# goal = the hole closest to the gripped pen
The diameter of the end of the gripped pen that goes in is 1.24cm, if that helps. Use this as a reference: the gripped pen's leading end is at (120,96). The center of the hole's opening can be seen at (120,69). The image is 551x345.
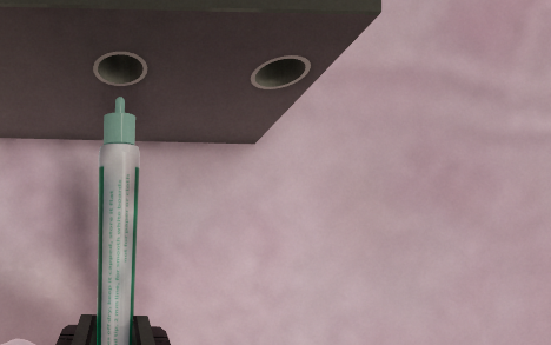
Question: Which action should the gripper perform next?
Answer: Tilt the gripped pen's rear end 13° towards the camera, pivoting on its leading end. Move the gripped pen 0.57 cm towards the camera. Then push it straight in.
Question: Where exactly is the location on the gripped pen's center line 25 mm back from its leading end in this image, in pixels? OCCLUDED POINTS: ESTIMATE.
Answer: (118,164)
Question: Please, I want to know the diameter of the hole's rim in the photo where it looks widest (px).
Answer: 46 px
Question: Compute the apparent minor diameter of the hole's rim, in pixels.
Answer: 29 px
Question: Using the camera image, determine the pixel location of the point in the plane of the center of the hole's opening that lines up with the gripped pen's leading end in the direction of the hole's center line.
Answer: (120,79)
